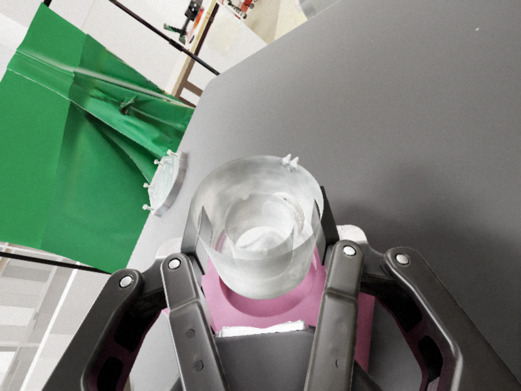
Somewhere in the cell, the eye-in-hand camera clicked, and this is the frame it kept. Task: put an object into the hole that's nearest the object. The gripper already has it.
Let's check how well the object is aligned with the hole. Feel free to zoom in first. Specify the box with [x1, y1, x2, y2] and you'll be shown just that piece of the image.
[140, 150, 350, 360]
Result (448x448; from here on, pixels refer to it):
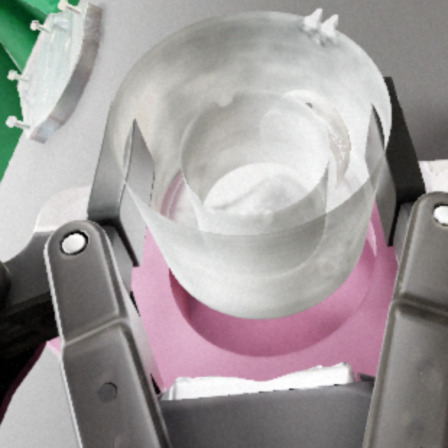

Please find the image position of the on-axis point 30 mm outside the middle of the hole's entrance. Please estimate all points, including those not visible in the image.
(245, 185)

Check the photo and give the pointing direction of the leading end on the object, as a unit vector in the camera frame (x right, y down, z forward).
[0.07, 0.64, 0.76]

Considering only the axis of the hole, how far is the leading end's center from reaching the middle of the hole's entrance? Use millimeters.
6.7 mm

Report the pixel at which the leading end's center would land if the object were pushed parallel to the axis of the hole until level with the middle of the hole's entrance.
(267, 228)

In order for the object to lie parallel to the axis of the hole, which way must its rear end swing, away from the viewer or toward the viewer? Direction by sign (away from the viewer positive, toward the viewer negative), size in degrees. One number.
+7

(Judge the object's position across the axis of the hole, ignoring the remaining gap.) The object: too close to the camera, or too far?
Too far

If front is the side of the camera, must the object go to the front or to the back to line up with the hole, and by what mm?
To the front, 6.0 mm.

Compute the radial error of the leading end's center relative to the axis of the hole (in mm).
6.2 mm
